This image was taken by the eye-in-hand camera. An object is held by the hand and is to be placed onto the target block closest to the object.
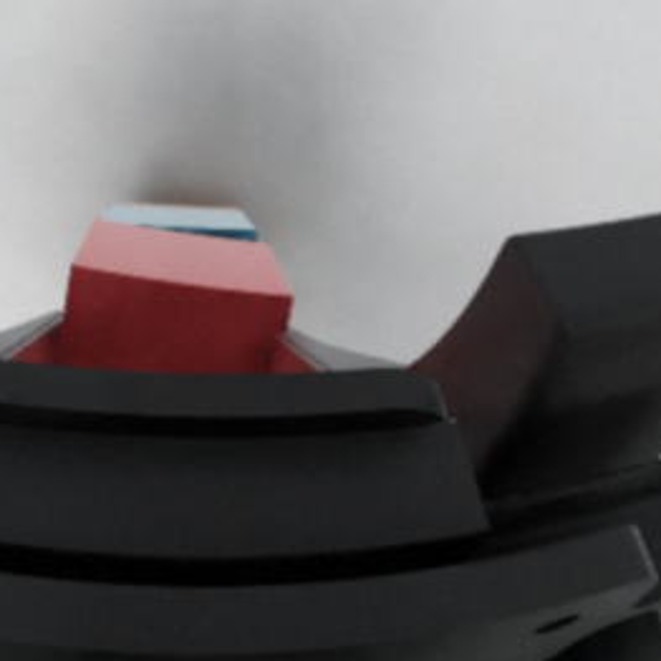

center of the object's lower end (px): (166, 311)
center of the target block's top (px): (174, 301)
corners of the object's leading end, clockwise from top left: (93, 217), (267, 243), (237, 395), (68, 370)
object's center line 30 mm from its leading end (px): (165, 360)
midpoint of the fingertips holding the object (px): (157, 332)
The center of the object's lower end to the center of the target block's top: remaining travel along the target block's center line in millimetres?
Unclear from nearly end-on: about 3 to 24 mm. A look from the side would help.
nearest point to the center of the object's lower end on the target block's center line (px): (175, 319)
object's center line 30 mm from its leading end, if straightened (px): (167, 348)
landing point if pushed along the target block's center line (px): (166, 293)
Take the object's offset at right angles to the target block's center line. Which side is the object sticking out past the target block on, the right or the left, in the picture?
left
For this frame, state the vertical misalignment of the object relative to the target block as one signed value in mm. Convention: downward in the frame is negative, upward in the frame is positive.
+2.1 mm
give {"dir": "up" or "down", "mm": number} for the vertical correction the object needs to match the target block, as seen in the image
{"dir": "down", "mm": 2.1}
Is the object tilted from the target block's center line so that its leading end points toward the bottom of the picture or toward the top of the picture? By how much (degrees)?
up, 5°
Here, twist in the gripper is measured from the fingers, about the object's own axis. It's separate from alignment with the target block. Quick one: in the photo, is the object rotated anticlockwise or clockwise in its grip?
It's rotated clockwise in its grip.
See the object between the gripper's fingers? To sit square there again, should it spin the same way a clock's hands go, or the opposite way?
It should spin the opposite way to a clock's hands, by 7°.
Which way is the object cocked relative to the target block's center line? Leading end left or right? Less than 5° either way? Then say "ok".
ok
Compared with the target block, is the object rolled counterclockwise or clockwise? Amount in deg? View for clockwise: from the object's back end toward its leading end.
clockwise, 6°
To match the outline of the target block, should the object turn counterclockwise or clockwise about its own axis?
counterclockwise
